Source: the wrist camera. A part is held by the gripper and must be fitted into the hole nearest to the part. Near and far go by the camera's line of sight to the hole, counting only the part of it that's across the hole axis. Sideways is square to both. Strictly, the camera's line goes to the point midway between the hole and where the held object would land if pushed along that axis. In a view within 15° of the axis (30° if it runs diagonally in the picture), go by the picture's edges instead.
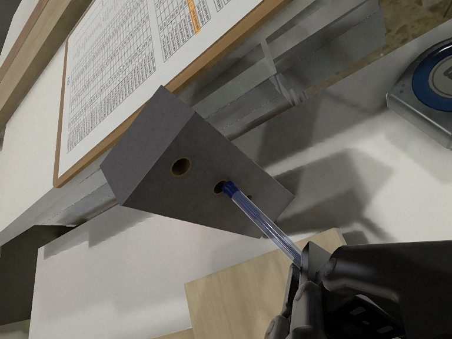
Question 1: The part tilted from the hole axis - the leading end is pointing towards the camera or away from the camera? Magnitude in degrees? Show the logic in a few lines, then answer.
Leading end at (227, 186)
50 mm back along its center line: (281, 240)
If it were straight, that would be at (282, 240)
The difference has a component of 0.3 px towards the camera
At about 0.55 px/mm, that's 0.3 / 0.55 = 0.5 mm
Its rear end leans asin(0.5 / 50) = 1° that way, so its leading end points away from the camera
Answer: away, 1°
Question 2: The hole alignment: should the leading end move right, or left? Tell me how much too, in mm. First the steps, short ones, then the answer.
Leading end at (227, 186), hole at (220, 187)
Gap along the axis ≈ 1.2 mm
Pushed straight in, it lands at (226, 185)
Its miss has a component of 5.4 px right
Scale that way ≈ 1.51 px/mm
Offset = 5.4 / 1.51 = 3.6 mm
Answer: left, 3.6 mm
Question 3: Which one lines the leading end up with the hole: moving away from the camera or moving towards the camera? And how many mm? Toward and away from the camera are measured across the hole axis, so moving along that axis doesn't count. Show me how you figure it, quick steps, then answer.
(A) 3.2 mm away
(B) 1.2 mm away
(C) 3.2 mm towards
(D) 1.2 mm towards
Leading end at (227, 186), hole at (220, 187)
Gap along the axis ≈ 1.2 mm
Pushed straight in, it lands at (226, 185)
Its miss has a component of 2.7 px away from the camera
Scale that way ≈ 0.85 px/mm
Offset = 2.7 / 0.85 = 3.2 mm
Answer: C
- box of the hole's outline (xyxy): [213, 180, 226, 193]
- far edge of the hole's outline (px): (223, 190)
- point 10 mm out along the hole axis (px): (229, 196)
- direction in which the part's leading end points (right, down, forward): [-0.58, -0.55, 0.60]
